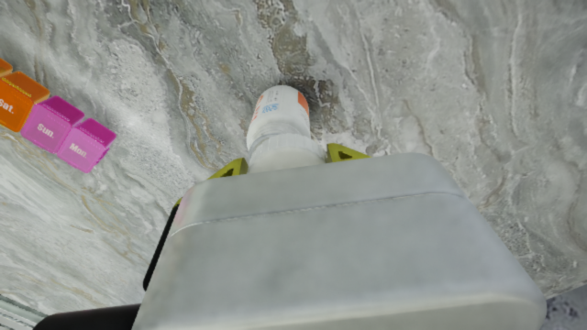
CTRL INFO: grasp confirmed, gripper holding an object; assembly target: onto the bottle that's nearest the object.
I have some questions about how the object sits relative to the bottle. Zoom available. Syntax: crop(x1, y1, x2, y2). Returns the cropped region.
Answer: crop(180, 80, 380, 280)
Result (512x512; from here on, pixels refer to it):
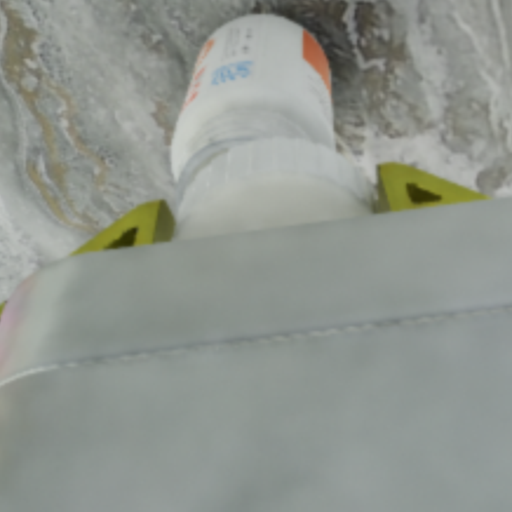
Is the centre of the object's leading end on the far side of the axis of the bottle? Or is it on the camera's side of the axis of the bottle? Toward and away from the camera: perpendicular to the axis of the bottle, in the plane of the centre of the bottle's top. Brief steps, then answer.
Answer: Leading end at (280, 235), bottle at (248, 203)
Gap along the axis ≈ 30.9 mm
Pushed straight on, it lands at (284, 160)
Its miss has a component of 46.4 px towards the camera
Scale that way ≈ 3.65 px/mm
Offset = 46.4 / 3.65 = 12.7 mm
Answer: Camera's side
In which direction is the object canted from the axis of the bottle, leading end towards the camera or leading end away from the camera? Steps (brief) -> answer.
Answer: Leading end at (280, 235)
10 mm back along its center line: (281, 259)
If it were straight, that would be at (278, 264)
The difference has a component of 5.5 px towards the camera
At about 4.3 px/mm, that's 5.5 / 4.3 = 1.3 mm
Its tail end leans asin(1.3 / 10) = 7° that way, so its leading end points away from the camera
Answer: Away
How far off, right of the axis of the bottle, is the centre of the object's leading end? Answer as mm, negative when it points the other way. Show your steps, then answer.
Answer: Leading end at (280, 235), bottle at (248, 203)
Gap along the axis ≈ 30.9 mm
Pushed straight on, it lands at (284, 160)
Its miss has a component of 32.3 px right
Scale that way ≈ 4.23 px/mm
Offset = 32.3 / 4.23 = 7.6 mm
Answer: +7.6
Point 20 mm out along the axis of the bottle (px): (242, 251)
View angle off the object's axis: 27°
